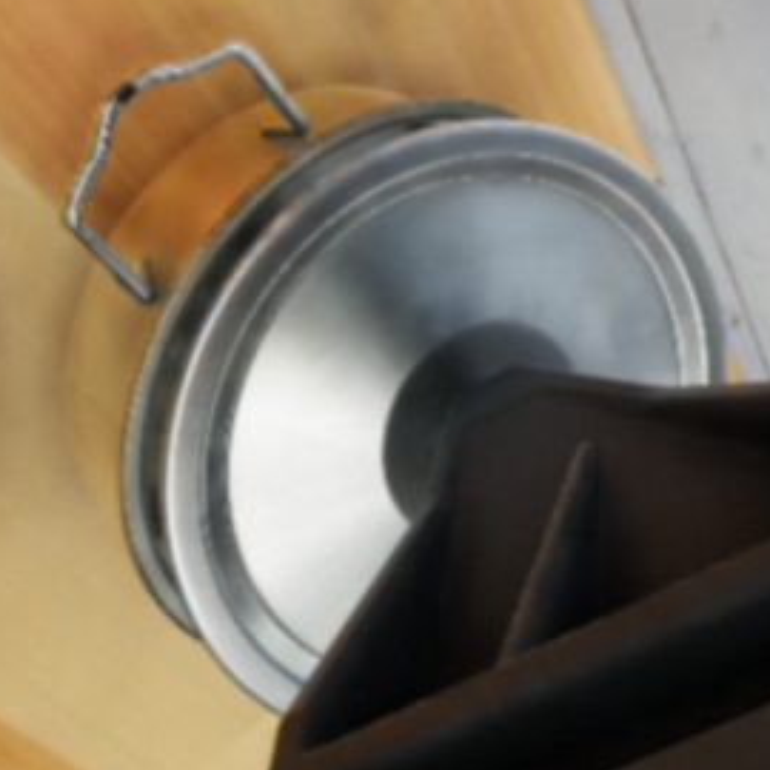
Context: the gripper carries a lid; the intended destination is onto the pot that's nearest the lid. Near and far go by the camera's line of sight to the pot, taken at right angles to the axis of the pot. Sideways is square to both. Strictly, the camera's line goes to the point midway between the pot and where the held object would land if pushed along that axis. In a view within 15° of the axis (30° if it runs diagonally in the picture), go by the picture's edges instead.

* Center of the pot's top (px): (403, 380)
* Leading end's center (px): (477, 425)
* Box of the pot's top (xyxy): [123, 97, 600, 662]
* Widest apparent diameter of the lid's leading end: 649 px
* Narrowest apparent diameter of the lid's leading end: 522 px
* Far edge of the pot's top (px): (547, 470)
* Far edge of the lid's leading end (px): (671, 548)
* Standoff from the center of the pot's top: 17.6 mm
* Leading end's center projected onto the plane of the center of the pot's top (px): (409, 382)
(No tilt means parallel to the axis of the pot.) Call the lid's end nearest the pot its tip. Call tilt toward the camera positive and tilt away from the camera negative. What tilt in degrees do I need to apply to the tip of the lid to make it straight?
+18°
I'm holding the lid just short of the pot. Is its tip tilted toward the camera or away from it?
Away from the camera.
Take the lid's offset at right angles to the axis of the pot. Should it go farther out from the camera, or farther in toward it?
Farther in toward the camera, 1.6 mm.
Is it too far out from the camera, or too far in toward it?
Too far out from the camera, 1.6 mm.
